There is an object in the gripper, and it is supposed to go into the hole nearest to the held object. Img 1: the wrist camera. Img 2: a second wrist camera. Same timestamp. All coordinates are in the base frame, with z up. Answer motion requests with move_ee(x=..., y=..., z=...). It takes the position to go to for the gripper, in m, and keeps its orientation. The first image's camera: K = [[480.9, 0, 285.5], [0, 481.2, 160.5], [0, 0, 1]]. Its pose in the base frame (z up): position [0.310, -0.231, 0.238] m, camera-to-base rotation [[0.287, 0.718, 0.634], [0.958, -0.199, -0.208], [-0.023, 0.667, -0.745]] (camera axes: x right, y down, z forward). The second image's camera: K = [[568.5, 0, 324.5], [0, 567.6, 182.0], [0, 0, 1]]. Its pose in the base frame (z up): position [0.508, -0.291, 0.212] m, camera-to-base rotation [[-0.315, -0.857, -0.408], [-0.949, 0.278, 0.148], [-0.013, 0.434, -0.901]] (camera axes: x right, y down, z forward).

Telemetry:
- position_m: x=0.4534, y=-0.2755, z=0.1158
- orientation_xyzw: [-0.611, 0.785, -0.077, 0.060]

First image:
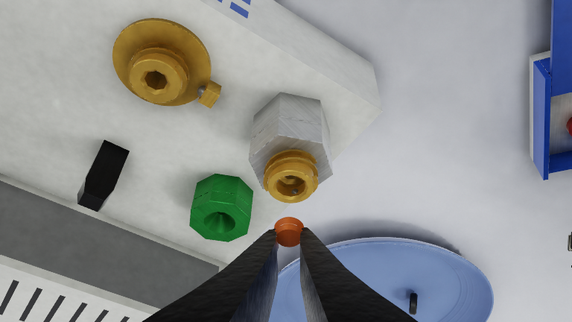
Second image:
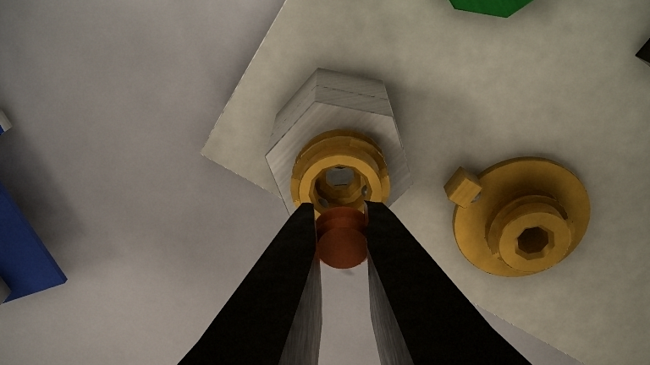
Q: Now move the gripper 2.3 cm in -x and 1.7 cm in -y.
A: move_ee(x=0.4304, y=-0.2925, z=0.1158)
